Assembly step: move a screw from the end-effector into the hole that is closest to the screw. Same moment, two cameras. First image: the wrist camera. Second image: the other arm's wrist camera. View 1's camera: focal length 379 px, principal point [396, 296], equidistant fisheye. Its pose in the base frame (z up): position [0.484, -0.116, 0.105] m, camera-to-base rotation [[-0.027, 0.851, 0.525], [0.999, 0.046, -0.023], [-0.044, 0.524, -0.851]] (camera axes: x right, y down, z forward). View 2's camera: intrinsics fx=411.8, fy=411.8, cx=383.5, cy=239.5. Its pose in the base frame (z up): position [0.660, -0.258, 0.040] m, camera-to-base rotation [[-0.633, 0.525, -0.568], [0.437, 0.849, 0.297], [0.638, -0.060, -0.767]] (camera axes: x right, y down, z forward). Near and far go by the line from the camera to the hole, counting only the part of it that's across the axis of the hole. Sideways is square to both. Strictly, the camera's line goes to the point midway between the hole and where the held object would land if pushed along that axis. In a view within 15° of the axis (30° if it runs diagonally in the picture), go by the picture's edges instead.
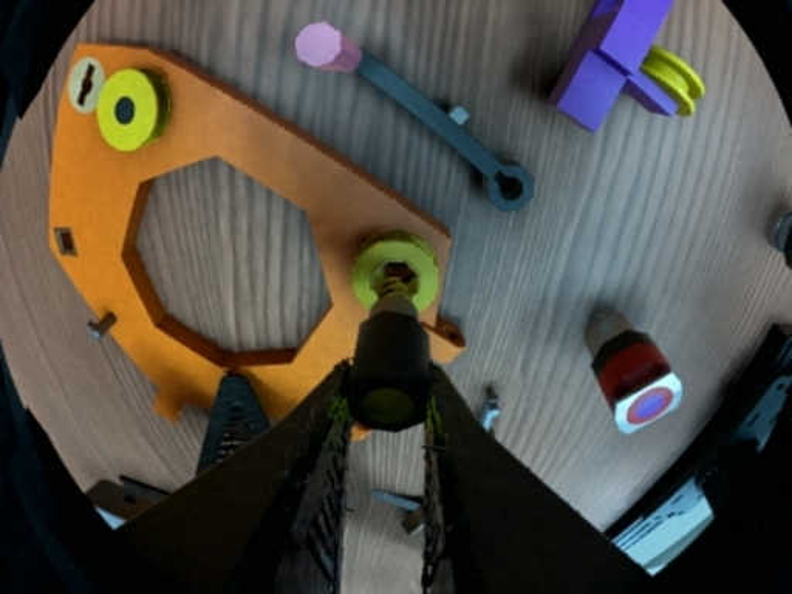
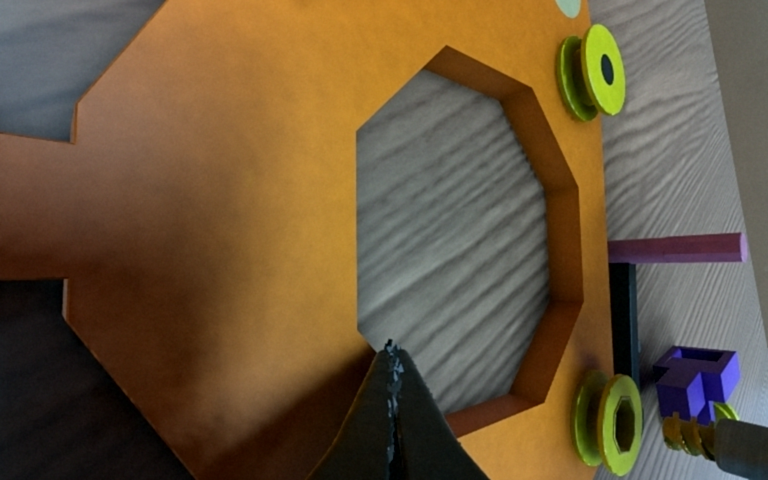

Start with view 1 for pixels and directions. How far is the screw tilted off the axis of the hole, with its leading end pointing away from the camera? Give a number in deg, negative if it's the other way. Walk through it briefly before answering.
If it were straight, the screw would be seen about 31° from end-on
It's seen about 32° from end-on
Its rear end leans 32 - 31 = 1° further from the camera, so its leading end points nearer to the camera
So: -1

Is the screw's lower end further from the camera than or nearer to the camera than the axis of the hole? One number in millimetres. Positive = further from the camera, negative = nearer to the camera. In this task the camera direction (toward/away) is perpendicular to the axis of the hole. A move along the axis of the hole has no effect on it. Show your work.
View 1: leading end at [395, 290], hole at [394, 282]
View 2: leading end at [666, 428], hole at [625, 424]
Let g be the gap along the axis, d the offset away from view 1's camera, and s the offset to the right in view 1
s ≈ 0.5 mm
In view 1 it looks 2.9 mm out along the axis: 0.49 g + 0.87 d = 2.9
In view 2 it looks 11.7 mm out along the axis: 0.94 g - 0.22 d + 0.26 s = 11.7
Solving: g = 11.6 mm, d = -3.2 mm
So: -3.2

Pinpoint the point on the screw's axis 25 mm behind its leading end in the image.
[392, 334]

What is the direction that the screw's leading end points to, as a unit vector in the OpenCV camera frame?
[0.03, -0.54, 0.84]

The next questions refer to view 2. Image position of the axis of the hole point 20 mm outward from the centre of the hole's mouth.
[693, 442]

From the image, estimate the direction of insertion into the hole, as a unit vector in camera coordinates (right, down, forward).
[-0.64, 0.06, 0.77]

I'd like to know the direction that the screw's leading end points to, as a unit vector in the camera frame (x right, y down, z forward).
[-0.63, 0.04, 0.77]

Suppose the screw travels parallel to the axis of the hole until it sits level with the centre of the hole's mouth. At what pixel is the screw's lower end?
[628, 419]

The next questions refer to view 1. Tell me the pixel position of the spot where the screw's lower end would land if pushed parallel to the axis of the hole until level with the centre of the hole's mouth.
[396, 275]
